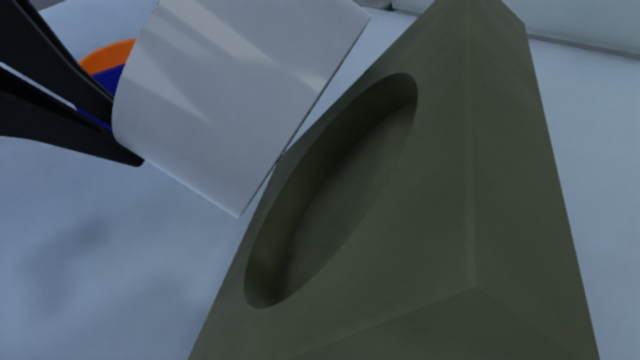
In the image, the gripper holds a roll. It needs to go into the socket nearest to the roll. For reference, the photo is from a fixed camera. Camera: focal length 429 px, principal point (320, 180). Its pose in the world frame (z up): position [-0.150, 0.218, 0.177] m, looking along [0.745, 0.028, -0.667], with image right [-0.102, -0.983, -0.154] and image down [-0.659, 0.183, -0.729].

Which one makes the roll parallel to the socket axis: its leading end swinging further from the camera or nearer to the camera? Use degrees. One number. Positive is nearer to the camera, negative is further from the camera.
-10.4

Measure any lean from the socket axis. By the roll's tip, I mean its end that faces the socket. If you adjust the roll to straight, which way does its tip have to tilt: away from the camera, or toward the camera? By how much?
Away from the camera, 10.4 degrees

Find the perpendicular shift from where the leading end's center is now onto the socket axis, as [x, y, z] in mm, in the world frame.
[-26.1, 5.7, 3.1]

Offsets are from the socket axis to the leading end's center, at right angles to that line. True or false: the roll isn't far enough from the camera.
False

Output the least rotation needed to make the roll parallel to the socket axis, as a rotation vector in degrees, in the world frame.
[6, -7, 5]
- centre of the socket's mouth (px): (320, 183)
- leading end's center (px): (304, 120)
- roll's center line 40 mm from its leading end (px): (208, 55)
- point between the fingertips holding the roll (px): (145, 148)
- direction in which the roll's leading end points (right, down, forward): [0.83, 0.55, 0.10]
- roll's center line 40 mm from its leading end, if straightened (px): (207, 49)
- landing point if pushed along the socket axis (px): (329, 138)
